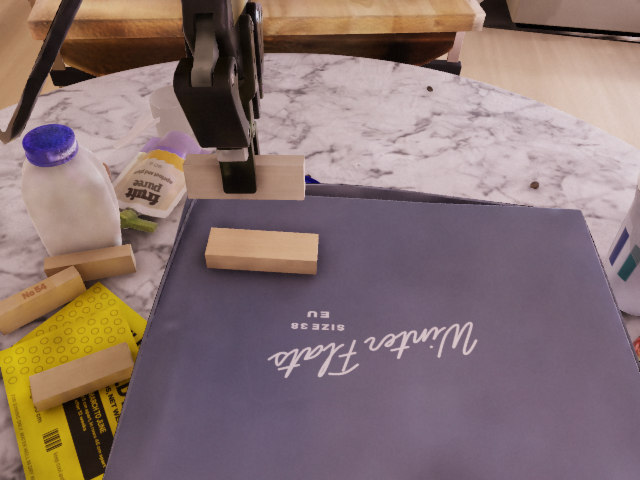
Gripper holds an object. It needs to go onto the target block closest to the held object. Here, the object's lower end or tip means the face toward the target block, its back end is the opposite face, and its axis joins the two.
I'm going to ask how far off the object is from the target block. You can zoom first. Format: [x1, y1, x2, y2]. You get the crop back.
[140, 100, 390, 350]
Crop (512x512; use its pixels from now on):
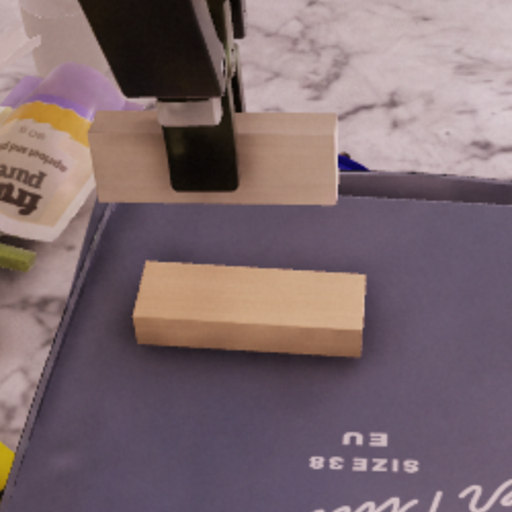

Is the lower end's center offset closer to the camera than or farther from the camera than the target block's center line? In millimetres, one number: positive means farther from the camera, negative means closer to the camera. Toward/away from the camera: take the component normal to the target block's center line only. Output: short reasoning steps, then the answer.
Lower end at (219, 192), target block at (251, 294)
Gap along the axis ≈ 33.5 mm
Pushed straight on, it lands at (225, 263)
Its miss has a component of 32.7 px farther from the camera
Scale that way ≈ 2.19 px/mm
Offset = 32.7 / 2.19 = 14.9 mm
Answer: +14.9

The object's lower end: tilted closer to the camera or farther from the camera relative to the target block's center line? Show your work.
If it were straight, the object would be seen about 47° from end-on
It's seen about 58° from end-on
Its back end leans 58 - 47 = 11° farther from the camera, so its lower end points closer to the camera
Answer: Closer

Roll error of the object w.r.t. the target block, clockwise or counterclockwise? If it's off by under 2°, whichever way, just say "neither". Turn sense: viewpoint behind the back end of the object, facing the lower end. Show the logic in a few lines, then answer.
Across its lower end, its midline runs from (102, 190) to (337, 193)
Matched to the target block, that would run from (103, 189) to (337, 194)
So it's rolled about 1° counterclockwise
Answer: neither

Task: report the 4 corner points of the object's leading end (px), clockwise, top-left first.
(107, 178), (338, 181), (336, 206), (98, 203)

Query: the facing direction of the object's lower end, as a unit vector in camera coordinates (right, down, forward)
[0.00, 0.80, 0.60]
